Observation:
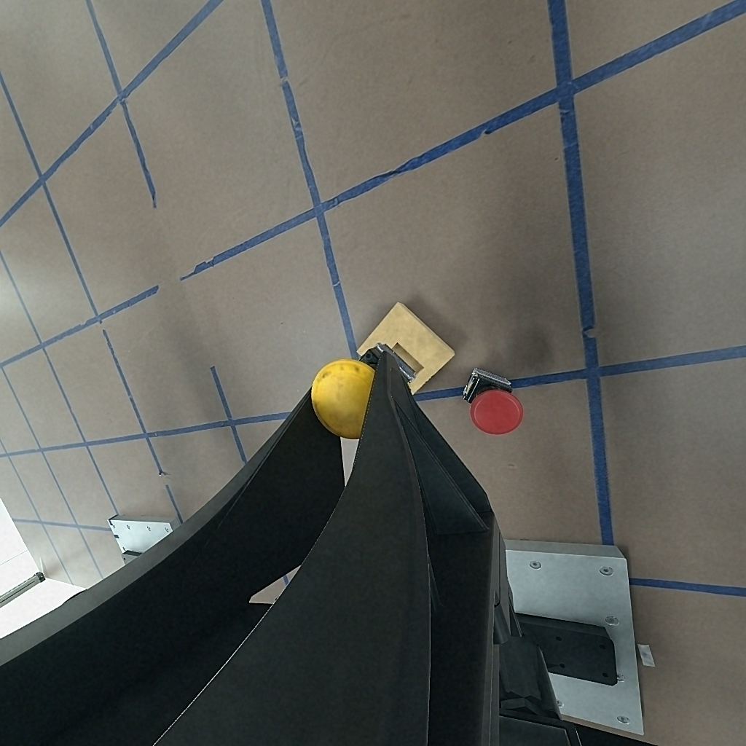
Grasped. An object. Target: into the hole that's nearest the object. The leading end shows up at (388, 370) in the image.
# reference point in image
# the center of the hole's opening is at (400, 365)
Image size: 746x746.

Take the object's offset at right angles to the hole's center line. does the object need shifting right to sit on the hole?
no
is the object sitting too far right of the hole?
yes
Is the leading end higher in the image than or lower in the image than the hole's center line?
Higher
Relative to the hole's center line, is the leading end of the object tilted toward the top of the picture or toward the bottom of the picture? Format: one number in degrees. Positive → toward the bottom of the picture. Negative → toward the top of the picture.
1
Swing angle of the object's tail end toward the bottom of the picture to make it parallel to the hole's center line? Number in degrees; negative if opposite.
1
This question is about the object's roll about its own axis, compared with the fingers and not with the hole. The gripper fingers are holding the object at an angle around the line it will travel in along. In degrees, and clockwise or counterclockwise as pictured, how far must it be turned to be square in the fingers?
25 degrees, clockwise
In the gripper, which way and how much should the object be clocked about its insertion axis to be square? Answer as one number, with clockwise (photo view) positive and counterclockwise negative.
25°
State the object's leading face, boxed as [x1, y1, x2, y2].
[361, 342, 417, 398]
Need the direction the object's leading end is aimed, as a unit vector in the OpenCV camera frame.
[0.31, -0.19, 0.93]
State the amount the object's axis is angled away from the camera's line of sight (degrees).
18
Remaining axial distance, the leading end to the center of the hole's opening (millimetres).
Can't tell exactly from this far: probably 51 to 77 mm. A closer look would settle it.
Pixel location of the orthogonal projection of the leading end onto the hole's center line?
(382, 382)
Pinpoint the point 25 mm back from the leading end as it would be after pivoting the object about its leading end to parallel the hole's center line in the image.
(379, 378)
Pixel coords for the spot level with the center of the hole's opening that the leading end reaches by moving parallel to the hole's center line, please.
(405, 356)
